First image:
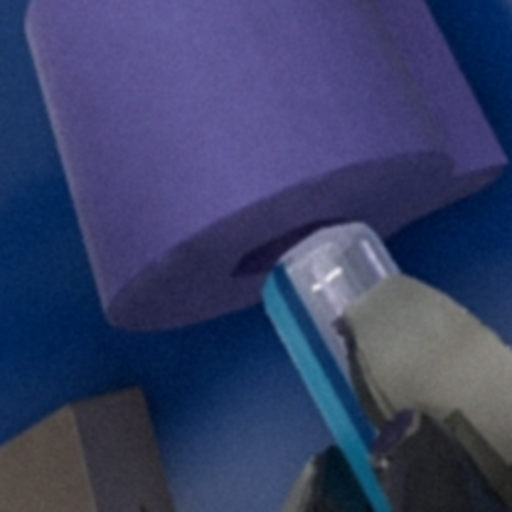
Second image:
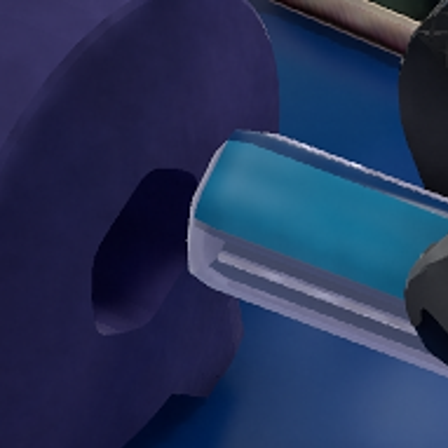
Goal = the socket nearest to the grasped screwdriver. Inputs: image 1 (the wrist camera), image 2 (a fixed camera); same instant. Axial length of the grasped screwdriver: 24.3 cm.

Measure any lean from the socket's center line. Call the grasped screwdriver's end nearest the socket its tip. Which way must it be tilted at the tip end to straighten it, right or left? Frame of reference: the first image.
right
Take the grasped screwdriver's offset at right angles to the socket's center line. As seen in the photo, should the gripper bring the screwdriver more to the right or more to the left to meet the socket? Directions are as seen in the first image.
It should bring it more to the left.
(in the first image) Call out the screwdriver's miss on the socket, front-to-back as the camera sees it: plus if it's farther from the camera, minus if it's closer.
-9.8 mm
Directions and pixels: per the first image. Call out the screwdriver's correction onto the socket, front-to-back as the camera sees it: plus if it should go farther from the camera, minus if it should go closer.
+9.8 mm
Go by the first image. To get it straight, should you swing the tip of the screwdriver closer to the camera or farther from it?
closer
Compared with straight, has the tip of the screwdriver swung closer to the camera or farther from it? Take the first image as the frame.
farther
